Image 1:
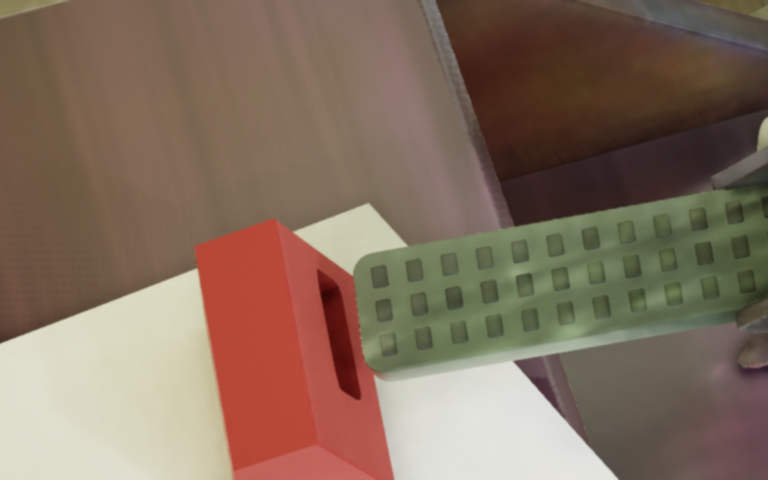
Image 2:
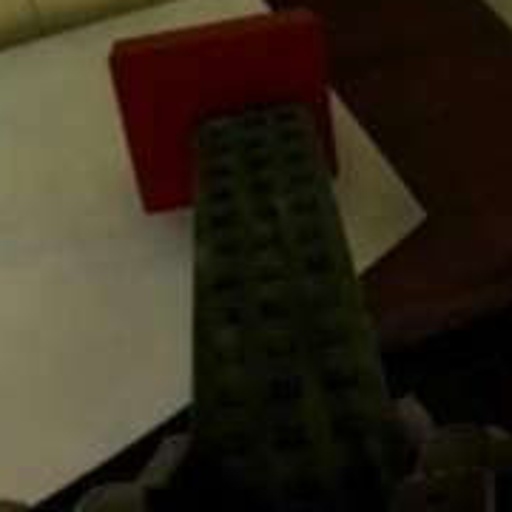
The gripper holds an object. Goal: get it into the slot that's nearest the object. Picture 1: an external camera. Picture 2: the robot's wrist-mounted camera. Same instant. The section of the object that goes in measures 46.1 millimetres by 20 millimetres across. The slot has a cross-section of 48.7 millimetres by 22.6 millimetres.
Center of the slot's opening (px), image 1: (339, 335)
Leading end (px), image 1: (361, 321)
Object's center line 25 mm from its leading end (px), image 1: (428, 309)
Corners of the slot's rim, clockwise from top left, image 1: (315, 266), (339, 284), (363, 403), (338, 388)
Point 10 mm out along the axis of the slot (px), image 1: (363, 327)
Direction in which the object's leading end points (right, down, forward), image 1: [-0.97, 0.17, 0.15]
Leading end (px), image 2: (255, 128)
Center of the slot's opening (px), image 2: (255, 132)
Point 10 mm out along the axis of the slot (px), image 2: (258, 140)
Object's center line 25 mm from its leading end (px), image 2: (260, 165)
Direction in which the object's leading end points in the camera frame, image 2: [-0.05, -0.50, 0.86]
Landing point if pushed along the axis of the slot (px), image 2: (252, 118)
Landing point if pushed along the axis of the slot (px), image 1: (332, 331)

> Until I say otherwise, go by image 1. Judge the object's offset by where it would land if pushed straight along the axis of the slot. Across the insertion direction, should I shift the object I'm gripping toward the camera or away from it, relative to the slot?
I should shift it away from the camera.

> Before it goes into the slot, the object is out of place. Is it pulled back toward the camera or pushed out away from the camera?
Pulled back

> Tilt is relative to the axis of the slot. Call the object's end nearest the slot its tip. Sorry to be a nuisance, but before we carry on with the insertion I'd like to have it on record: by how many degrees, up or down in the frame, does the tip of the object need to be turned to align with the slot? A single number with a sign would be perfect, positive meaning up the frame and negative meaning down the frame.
-9°

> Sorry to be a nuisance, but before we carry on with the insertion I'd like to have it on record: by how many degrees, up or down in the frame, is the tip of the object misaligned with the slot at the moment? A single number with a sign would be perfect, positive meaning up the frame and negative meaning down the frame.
+9°

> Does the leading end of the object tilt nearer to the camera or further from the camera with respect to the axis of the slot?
Nearer

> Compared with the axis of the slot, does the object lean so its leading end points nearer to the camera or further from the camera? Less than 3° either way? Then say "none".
Nearer

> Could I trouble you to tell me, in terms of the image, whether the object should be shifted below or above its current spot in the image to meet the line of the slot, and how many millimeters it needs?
Below, 2.1 mm

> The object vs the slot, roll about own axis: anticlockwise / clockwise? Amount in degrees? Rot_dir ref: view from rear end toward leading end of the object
3° anticlockwise

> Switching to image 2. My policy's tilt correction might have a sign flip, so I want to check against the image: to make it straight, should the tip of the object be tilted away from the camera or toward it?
The tip should be tilted away from the camera.

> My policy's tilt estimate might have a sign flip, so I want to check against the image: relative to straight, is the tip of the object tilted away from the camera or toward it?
The tip is tilted toward the camera.
